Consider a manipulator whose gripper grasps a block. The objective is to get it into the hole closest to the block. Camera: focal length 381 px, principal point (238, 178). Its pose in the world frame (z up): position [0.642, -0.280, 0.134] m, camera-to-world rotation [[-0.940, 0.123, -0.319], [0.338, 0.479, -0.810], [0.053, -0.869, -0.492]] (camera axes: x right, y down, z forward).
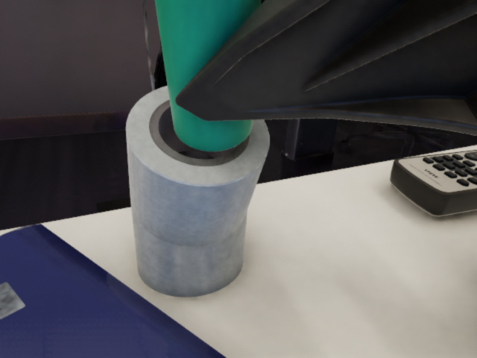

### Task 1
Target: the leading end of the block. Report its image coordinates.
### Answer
(213, 124)
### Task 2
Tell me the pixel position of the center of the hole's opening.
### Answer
(200, 128)
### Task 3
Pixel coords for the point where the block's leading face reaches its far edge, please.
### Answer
(217, 99)
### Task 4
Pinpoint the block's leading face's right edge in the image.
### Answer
(252, 126)
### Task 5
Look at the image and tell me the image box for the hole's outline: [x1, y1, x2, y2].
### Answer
[158, 100, 240, 159]
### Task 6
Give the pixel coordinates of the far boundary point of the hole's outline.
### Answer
(205, 101)
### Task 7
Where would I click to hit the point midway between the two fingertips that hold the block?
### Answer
(194, 77)
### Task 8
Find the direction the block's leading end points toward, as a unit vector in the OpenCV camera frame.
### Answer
[-0.01, 0.63, 0.78]
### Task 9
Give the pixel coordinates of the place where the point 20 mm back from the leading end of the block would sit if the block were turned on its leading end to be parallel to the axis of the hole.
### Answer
(221, 80)
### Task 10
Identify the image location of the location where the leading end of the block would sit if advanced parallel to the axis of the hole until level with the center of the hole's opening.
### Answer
(212, 129)
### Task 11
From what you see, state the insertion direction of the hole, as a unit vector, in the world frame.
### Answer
[0.00, -0.39, -0.92]
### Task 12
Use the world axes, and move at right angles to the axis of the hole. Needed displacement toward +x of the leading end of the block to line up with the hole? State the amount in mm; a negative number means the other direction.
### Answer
4.3
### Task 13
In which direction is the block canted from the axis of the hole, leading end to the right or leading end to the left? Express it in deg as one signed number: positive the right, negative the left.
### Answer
9.7
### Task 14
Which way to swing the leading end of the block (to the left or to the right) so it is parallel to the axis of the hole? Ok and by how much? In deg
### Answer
9.7° left
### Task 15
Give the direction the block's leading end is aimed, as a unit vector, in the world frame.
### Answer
[-0.16, -0.33, -0.93]
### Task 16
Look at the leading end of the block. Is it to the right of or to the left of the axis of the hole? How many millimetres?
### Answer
4.5 mm right
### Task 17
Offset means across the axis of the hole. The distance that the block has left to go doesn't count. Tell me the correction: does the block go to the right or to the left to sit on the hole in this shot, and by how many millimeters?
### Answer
To the left, 4.5 millimeters
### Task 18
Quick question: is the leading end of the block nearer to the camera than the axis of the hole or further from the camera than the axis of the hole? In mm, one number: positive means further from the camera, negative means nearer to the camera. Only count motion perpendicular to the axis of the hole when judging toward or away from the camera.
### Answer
0.3
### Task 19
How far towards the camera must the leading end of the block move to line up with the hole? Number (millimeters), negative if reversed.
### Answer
0.3
